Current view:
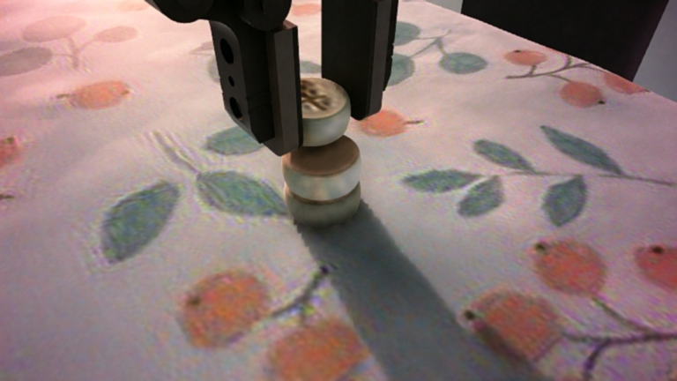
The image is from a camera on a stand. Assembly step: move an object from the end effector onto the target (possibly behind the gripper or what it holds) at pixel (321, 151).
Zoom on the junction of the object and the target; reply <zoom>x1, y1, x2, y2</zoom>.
<zoom>250, 100, 400, 250</zoom>
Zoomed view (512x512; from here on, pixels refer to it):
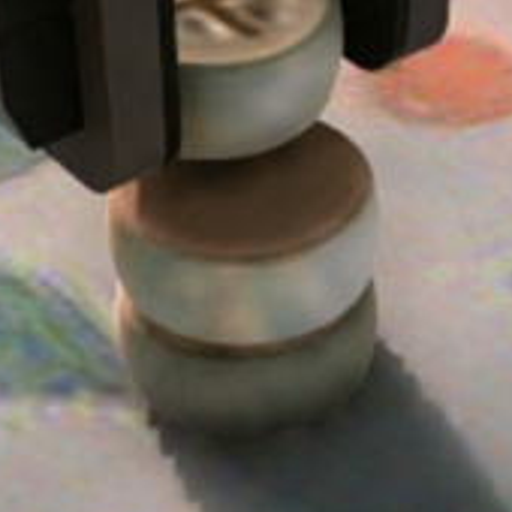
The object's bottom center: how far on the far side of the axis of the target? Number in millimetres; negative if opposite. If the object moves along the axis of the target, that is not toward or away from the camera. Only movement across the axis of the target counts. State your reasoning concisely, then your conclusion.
Bottom at (203, 81), target at (241, 177)
Gap along the axis ≈ 3.2 mm
Pushed straight on, it lands at (205, 110)
Its miss has a component of 67.6 px to the far side
Scale that way ≈ 6.45 px/mm
Offset = 67.6 / 6.45 = 10.5 mm
=> 10.5
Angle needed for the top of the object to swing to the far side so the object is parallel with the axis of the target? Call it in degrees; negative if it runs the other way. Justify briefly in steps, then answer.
If it were straight, the object would be seen about 56° from end-on
It's seen about 52° from end-on
Its top leans 56 - 52 = 4° to the near side, so its bottom points to the far side
=> 4
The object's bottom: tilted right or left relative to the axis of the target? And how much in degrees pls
Left, 4°
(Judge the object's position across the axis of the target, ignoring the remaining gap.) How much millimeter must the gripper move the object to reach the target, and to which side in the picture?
3.0 mm to the right
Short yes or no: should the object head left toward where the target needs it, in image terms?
No
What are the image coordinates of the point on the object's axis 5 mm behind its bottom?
(204, 37)
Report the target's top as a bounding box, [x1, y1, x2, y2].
[107, 101, 375, 263]
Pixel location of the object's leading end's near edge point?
(206, 166)
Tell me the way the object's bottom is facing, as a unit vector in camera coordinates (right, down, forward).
[-0.06, 0.70, 0.71]
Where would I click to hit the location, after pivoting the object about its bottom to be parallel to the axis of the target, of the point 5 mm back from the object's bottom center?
(201, 35)
